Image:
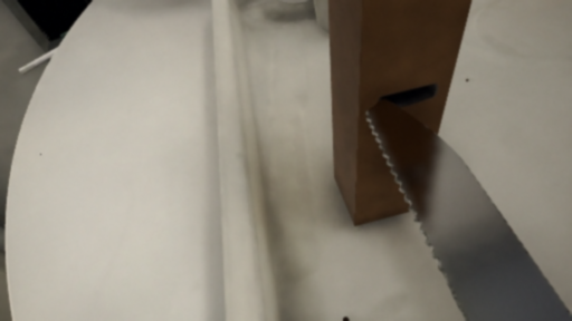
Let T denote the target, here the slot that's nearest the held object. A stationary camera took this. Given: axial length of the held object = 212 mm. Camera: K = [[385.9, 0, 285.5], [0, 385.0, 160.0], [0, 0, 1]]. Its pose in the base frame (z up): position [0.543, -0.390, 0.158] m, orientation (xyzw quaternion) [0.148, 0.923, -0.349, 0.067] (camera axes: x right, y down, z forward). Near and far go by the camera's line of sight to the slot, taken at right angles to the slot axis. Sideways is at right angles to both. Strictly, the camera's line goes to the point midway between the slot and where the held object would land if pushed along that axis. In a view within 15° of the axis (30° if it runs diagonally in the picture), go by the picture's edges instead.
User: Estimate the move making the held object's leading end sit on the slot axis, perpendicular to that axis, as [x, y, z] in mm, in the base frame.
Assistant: [-9.9, 0.0, -6.5]

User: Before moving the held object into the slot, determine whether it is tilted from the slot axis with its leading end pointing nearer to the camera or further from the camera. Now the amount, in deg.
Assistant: Further, 3°

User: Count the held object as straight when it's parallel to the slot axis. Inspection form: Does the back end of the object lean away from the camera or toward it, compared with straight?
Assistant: The back end leans 3° toward the camera.
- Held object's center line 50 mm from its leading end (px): (468, 252)
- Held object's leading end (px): (381, 101)

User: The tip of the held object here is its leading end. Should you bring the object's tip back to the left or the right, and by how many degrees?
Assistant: The left, 2°

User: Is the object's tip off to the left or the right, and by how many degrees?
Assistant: The right, 2°

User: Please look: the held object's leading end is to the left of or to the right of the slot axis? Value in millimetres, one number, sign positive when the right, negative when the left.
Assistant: -6.7

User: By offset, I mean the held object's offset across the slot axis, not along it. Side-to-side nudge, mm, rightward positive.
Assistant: 6.7 mm
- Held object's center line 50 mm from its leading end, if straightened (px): (479, 253)
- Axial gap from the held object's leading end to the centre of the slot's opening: 4.2 mm

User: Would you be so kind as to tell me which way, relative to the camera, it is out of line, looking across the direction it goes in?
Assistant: Toward the camera

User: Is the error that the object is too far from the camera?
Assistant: No
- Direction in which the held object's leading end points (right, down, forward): [-0.17, -0.70, 0.69]
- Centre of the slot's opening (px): (407, 98)

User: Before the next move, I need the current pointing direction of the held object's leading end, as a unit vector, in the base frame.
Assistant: [-0.05, -1.00, -0.04]
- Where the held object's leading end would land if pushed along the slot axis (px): (375, 92)
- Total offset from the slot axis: 11.9 mm
